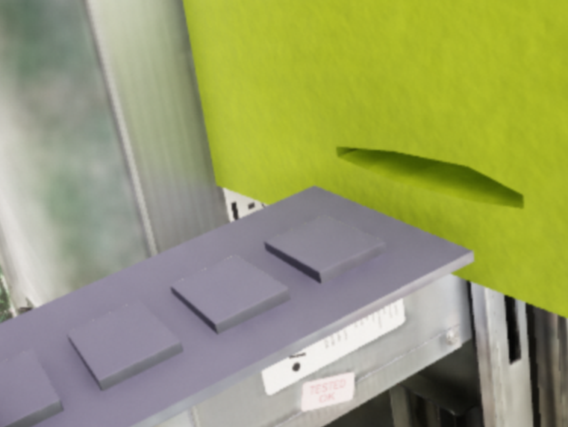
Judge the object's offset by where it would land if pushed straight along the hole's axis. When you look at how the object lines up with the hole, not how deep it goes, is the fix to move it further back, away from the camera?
No
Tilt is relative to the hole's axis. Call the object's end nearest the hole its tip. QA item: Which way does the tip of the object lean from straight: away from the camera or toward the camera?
The tip leans 6° toward the camera.
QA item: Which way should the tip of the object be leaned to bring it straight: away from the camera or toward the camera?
The tip should be leaned 6° away from the camera.
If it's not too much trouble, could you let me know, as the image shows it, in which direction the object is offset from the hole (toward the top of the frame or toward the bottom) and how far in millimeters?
Toward the bottom of the frame, 3.7 mm
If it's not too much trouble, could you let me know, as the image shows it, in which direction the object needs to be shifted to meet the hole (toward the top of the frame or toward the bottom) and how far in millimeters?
Toward the top of the frame, 3.7 mm
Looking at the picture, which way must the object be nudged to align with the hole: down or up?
Up
